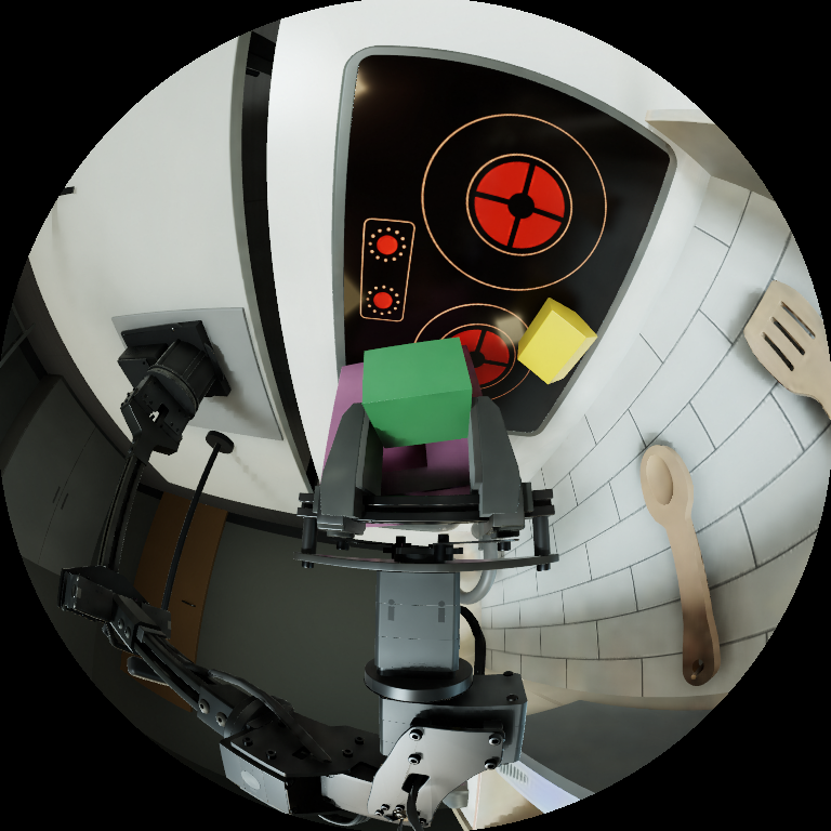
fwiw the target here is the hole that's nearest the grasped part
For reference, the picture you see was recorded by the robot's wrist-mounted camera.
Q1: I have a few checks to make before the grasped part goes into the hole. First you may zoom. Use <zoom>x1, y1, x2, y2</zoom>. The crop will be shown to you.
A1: <zoom>300, 300, 610, 610</zoom>
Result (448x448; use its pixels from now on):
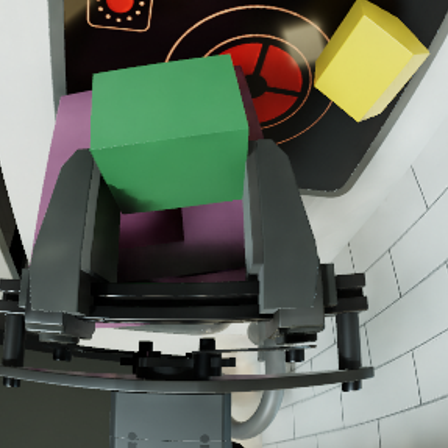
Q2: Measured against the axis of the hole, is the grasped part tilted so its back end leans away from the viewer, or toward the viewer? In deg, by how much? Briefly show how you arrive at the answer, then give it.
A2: Leading end at [179, 171]
30 mm back along its center line: [167, 114]
If it were straight, that would be at [162, 101]
The difference has a component of 12.3 px toward the viewer
At about 2.39 px/mm, that's 12.3 / 2.39 = 5.1 mm
Its back end leans asin(5.1 / 30) = 10° that way, so its leading end points away from the viewer
Answer: 10 degrees toward
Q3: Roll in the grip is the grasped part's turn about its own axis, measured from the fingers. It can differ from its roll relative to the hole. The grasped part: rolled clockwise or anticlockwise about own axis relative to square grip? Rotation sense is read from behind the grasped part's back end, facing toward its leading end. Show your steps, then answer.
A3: Across its leading end, its midline runs from [121, 179] to [237, 163]
Square in the fingers, that would run from [121, 174] to [238, 169]
So it's rolled about 6° anticlockwise
Answer: Anticlockwise
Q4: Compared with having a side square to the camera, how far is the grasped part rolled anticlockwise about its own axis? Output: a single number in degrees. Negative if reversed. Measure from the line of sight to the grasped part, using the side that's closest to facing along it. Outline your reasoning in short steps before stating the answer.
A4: Across its leading end, its midline runs from [121, 179] to [237, 163]
Square to the camera, that would run from [122, 183] to [236, 160]
So it's rolled about 4° clockwise
Answer: -4
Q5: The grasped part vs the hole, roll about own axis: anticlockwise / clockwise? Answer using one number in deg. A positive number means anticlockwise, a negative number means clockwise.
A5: 0
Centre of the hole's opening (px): [122, 212]
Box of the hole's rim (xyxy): [62, 171, 184, 255]
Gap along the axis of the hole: 15.5 mm
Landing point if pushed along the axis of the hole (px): [185, 199]
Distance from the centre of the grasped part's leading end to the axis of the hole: 23.2 mm
